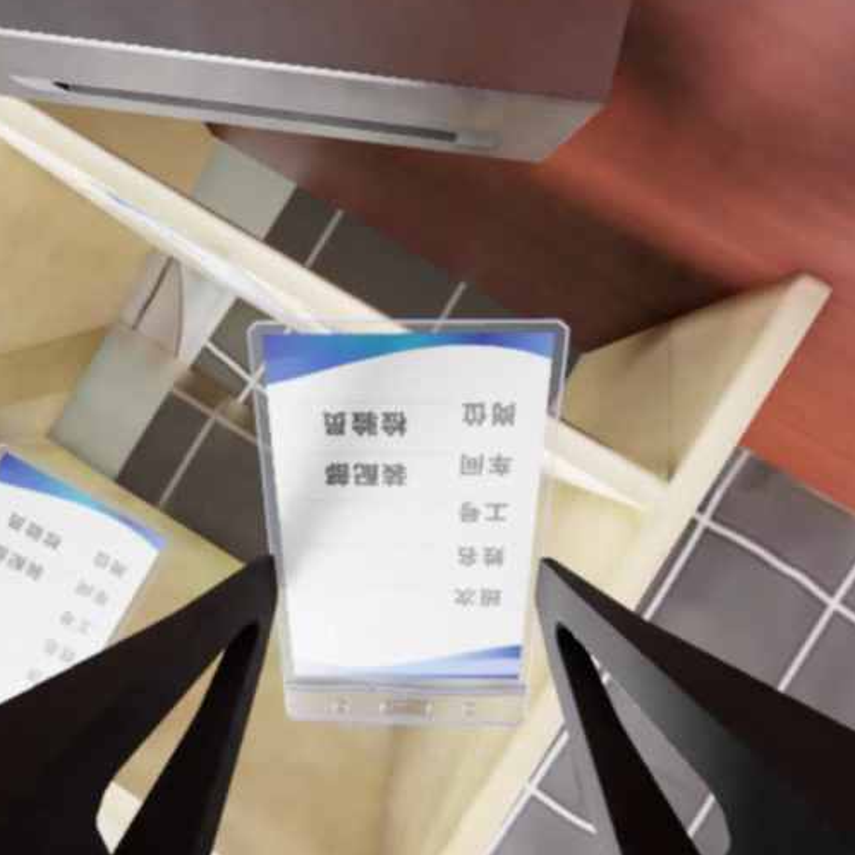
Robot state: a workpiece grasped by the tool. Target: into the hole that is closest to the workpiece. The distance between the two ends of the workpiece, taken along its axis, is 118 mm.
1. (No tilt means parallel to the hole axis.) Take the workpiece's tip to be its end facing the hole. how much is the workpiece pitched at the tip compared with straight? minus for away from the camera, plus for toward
-3°
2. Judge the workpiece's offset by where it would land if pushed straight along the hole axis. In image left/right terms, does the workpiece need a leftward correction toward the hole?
Yes
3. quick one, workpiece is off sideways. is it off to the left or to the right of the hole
to the right
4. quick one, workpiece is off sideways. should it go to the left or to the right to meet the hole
to the left
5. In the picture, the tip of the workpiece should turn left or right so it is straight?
right
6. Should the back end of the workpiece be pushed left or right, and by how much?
Left, 7°
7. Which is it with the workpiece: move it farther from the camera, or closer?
Move it farther from the camera, 5.0 mm.
